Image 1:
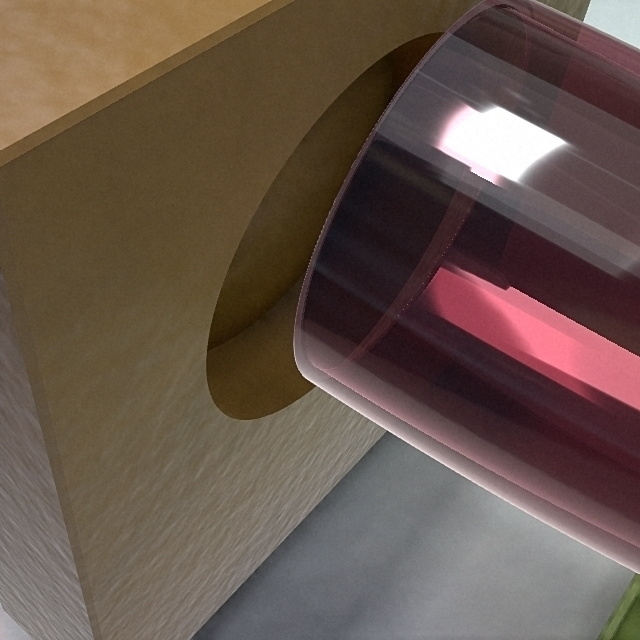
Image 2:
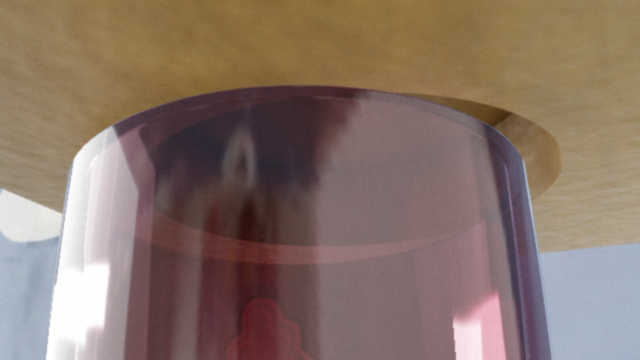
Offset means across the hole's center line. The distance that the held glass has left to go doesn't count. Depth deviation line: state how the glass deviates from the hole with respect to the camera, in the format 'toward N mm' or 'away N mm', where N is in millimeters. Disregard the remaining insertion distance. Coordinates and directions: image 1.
away 3.8 mm

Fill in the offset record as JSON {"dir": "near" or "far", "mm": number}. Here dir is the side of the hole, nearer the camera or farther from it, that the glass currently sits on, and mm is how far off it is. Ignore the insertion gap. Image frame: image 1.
{"dir": "far", "mm": 3.8}

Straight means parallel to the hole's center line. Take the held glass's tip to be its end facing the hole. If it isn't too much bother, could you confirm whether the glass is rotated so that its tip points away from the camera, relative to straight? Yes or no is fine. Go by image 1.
No

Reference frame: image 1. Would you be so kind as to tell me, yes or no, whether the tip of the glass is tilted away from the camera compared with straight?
No

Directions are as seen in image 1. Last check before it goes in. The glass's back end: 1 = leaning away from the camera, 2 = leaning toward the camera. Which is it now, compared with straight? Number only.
1

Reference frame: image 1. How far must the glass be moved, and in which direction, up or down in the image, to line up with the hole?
12.1 mm down

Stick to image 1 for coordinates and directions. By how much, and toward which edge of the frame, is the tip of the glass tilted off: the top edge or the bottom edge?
1.8° toward the bottom edge

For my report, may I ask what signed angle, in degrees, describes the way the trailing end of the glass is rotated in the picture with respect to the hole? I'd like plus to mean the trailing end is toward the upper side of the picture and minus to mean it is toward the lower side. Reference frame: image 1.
+1.8°
